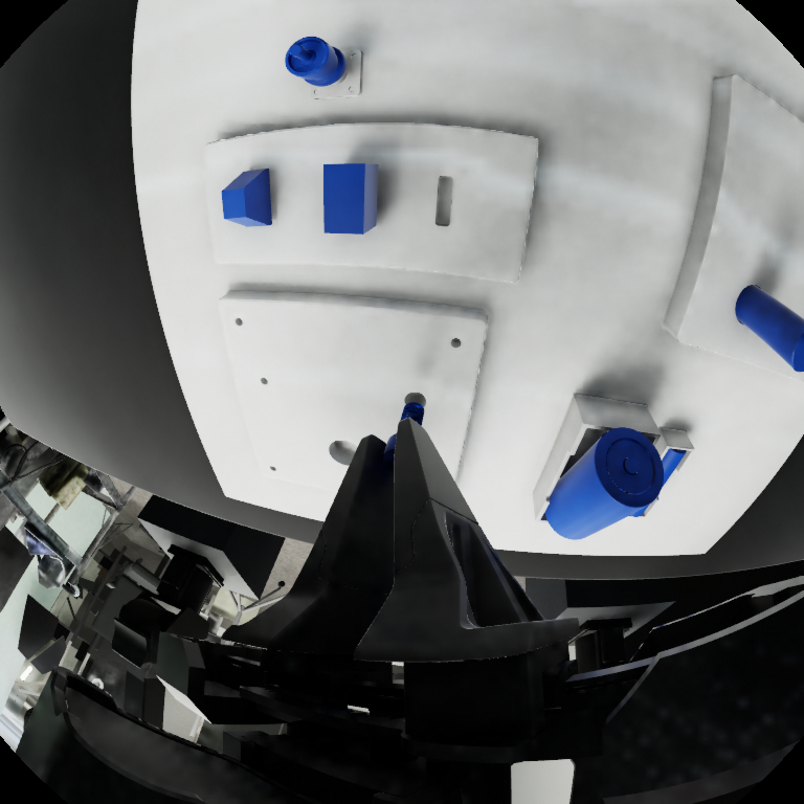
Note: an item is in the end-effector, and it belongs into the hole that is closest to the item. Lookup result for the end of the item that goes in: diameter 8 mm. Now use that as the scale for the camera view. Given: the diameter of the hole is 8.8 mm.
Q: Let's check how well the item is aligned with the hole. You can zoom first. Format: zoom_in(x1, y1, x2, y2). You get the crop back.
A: zoom_in(350, 340, 460, 450)
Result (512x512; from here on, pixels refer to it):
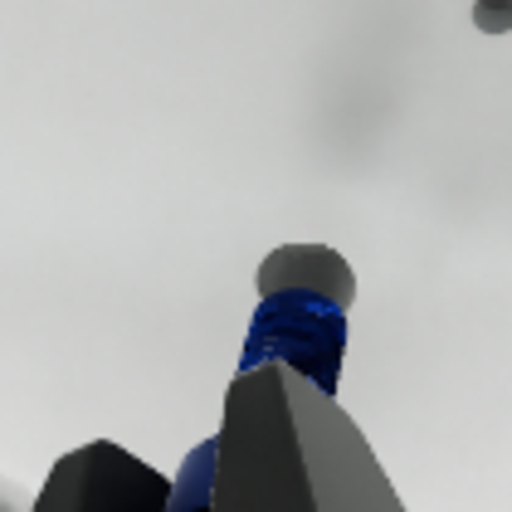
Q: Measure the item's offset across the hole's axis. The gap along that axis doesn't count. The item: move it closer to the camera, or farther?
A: Farther
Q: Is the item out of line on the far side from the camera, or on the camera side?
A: On the camera side, 3.7 mm.
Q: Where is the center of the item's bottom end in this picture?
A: (300, 324)
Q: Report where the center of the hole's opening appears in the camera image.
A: (306, 284)
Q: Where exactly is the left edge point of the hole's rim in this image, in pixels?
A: (257, 273)
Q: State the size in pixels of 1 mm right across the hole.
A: 11.3
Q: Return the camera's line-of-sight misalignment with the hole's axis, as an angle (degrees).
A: 37
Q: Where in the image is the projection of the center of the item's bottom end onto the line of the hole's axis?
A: (289, 357)
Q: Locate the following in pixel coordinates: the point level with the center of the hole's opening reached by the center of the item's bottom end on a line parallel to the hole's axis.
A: (316, 252)
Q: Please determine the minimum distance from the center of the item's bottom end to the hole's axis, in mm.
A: 3.8
